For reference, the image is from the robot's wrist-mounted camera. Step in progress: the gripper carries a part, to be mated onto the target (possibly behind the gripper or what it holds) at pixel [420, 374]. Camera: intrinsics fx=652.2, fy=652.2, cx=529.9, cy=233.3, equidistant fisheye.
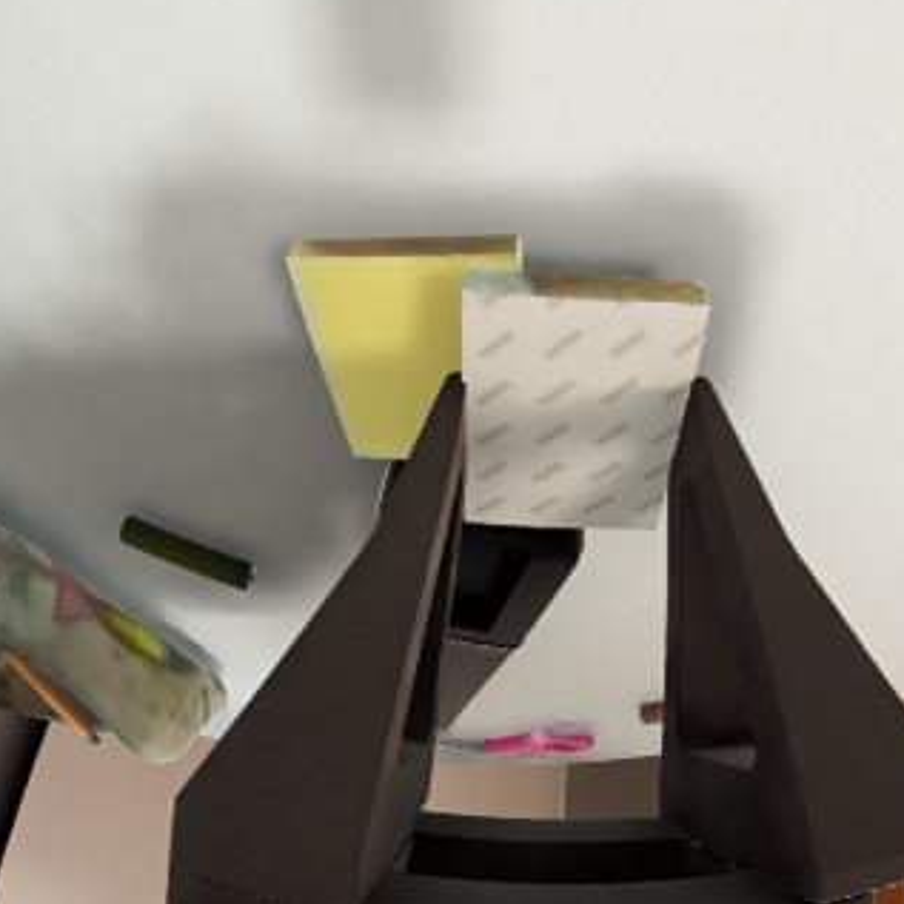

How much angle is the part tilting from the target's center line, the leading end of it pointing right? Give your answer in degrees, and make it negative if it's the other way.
0
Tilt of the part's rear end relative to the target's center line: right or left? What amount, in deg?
0 deg
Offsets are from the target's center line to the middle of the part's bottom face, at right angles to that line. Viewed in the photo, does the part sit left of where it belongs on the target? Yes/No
No
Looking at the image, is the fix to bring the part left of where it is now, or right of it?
The fix is to bring it left.
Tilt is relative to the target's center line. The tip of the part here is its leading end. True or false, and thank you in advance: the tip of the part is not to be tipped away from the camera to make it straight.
True
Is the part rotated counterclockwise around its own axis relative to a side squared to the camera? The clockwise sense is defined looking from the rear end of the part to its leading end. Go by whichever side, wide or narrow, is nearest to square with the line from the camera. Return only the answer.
No
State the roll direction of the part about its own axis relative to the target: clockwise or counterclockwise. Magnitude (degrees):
Clockwise, 6 deg
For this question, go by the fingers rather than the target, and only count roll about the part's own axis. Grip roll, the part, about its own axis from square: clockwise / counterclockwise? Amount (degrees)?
Counterclockwise, 1 deg
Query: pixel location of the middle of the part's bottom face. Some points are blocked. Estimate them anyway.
x=572, y=402
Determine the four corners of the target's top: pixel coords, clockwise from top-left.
x=285, y=262, x=516, y=258, x=535, y=461, x=353, y=455
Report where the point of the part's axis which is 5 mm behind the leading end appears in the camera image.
x=573, y=421
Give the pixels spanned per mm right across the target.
5.6
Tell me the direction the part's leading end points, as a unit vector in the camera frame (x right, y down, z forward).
[0.03, -0.41, 0.91]
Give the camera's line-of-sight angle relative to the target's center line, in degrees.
46 deg
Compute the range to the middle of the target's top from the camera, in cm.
11.7 cm
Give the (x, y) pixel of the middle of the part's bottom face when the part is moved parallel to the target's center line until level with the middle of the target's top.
x=572, y=387
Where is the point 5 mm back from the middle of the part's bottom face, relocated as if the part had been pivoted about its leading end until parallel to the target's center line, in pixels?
x=572, y=423
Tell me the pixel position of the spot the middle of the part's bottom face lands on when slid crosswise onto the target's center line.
x=416, y=389
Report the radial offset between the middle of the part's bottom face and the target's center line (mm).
26.9 mm
